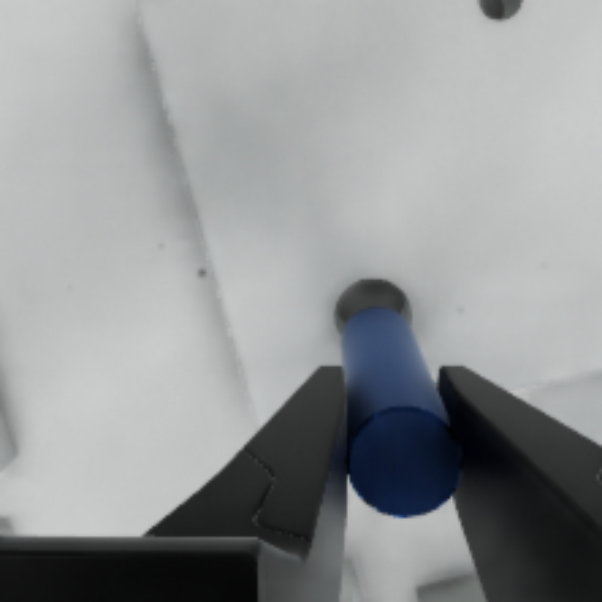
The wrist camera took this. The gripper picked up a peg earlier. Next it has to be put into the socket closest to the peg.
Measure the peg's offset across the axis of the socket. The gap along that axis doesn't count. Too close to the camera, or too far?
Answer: Too far.

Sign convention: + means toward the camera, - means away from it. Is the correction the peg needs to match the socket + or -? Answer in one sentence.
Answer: The correction is +.

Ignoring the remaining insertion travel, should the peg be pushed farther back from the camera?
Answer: No.
